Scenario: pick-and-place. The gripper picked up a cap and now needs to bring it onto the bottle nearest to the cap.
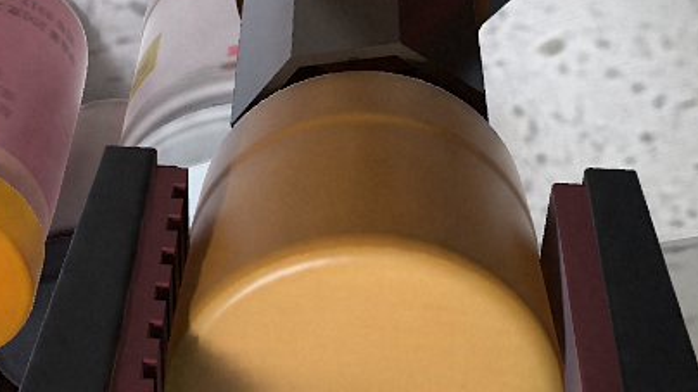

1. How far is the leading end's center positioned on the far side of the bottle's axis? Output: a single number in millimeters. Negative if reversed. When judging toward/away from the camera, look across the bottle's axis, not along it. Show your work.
Leading end at (362, 215), bottle at (364, 152)
Gap along the axis ≈ 6.9 mm
Pushed straight on, it lands at (362, 170)
Its miss has a component of 18.4 px to the far side
Scale that way ≈ 7.25 px/mm
Offset = 18.4 / 7.25 = 2.5 mm
Final answer: 2.5
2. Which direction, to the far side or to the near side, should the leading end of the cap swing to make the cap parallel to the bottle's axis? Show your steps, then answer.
Leading end at (362, 215)
20 mm back along its center line: (362, 332)
If it were straight, that would be at (363, 366)
The difference has a component of 30.9 px to the near side
At about 7.65 px/mm, that's 30.9 / 7.65 = 4.0 mm
Its rear end leans asin(4.0 / 20) = 12° that way, so its leading end points to the far side
Final answer: near side
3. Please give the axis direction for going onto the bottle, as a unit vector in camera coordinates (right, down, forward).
[0.00, -0.58, 0.82]
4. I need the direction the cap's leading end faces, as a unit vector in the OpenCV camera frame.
[0.00, -0.40, 0.92]
